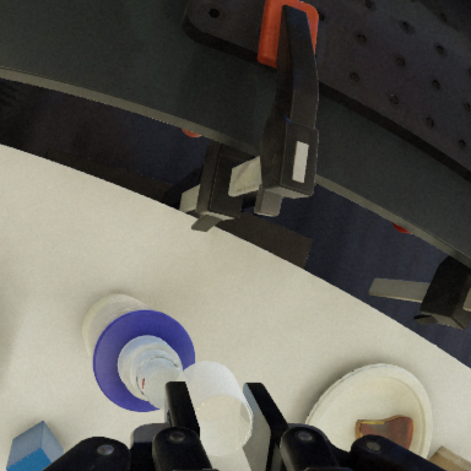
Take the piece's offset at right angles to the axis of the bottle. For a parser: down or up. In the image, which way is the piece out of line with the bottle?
up

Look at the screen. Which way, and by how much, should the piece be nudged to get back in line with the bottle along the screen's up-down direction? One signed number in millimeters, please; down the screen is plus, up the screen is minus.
+0.8 mm

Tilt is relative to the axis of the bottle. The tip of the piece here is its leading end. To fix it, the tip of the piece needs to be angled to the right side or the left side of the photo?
It needs to be angled to the left side.

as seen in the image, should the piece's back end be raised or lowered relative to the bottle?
it should be raised.

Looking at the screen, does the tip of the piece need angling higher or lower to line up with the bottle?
Lower

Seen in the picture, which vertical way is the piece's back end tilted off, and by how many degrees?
Down, 5°

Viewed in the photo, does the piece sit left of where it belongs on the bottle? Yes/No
No
